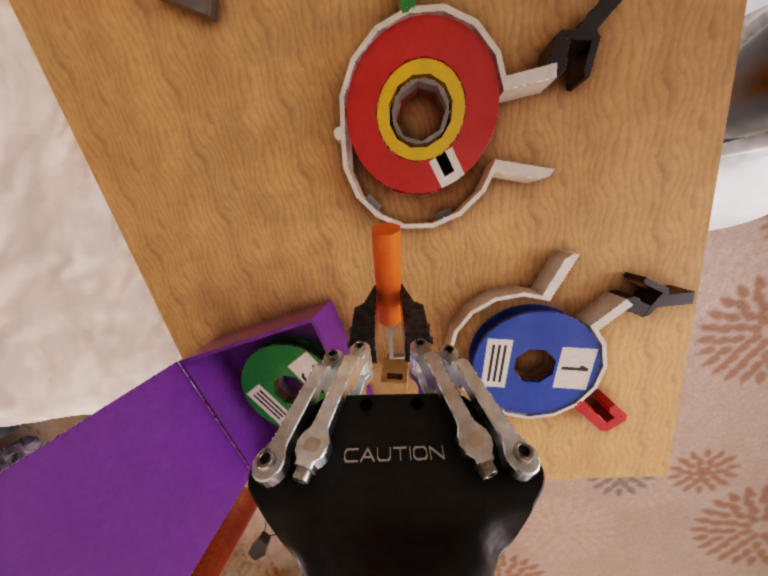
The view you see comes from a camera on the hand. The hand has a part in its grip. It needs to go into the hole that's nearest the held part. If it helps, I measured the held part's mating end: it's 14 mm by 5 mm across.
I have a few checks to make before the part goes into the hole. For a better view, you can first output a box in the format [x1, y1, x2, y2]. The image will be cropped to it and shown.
[340, 300, 440, 400]
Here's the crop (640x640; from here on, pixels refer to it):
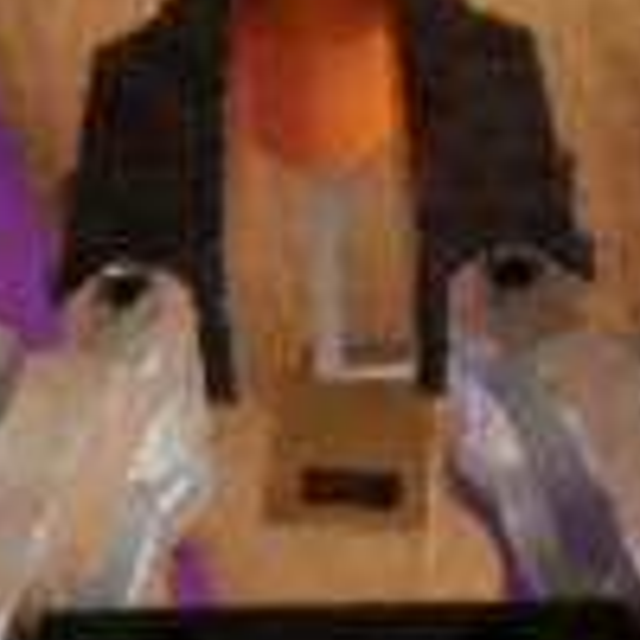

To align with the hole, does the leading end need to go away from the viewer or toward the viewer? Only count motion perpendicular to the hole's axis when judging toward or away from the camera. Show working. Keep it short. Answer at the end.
Leading end at (363, 364), hole at (349, 488)
Gap along the axis ≈ 25.7 mm
Pushed straight in, it lands at (367, 471)
Its miss has a component of 16.8 px away from the viewer
Scale that way ≈ 5.84 px/mm
Offset = 16.8 / 5.84 = 2.9 mm
Answer: toward

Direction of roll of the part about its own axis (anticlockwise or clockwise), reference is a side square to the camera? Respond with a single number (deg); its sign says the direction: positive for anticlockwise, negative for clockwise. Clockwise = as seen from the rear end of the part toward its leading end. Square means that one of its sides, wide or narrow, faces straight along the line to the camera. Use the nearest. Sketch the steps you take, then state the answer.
Across its leading end, its midline runs from (314, 366) to (412, 361)
Square to the camera, that would run from (314, 364) to (412, 363)
So it's rolled about 3° anticlockwise
Answer: 3

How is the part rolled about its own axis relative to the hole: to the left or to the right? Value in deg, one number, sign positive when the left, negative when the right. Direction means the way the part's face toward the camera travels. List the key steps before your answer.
Across its leading end, its midline runs from (314, 366) to (412, 361)
Matched to the hole, that would run from (314, 361) to (412, 367)
So it's rolled about 8° to the right
Answer: -8

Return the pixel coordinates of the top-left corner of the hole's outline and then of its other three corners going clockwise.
(300, 466), (401, 472), (399, 511), (296, 504)

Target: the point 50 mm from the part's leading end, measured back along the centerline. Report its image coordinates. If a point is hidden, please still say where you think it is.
(358, 116)

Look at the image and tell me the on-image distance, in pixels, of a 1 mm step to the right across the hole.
6.6

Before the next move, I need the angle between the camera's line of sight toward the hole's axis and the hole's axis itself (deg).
33°

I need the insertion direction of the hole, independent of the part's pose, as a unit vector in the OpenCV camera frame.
[0.06, 0.81, 0.59]

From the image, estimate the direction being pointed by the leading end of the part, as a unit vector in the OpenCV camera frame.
[0.05, 0.79, 0.62]

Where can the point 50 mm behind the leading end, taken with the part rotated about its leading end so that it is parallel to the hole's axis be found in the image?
(353, 105)
